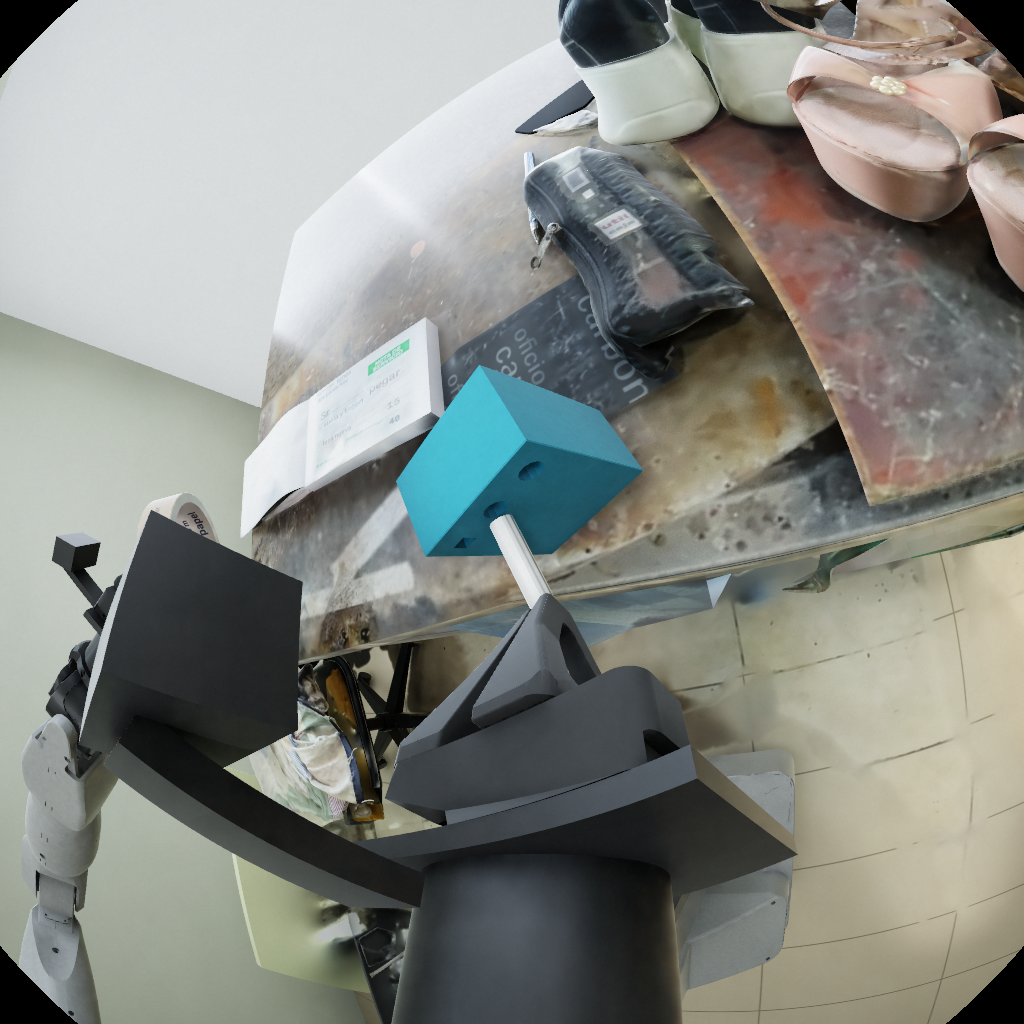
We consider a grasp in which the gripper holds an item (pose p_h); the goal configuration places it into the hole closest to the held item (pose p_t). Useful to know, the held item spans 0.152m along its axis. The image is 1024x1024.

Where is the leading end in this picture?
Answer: [501, 521]
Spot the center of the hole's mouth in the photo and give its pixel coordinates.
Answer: [495, 509]
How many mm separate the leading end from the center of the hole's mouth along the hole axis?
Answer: 4.9 mm
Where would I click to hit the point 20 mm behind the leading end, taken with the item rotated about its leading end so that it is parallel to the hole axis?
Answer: [522, 563]
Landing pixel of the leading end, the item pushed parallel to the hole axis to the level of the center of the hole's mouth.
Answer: [496, 511]
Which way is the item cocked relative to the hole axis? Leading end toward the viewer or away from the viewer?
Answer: Toward
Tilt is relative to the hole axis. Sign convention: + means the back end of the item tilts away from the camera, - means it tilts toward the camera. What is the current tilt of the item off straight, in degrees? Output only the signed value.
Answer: +5
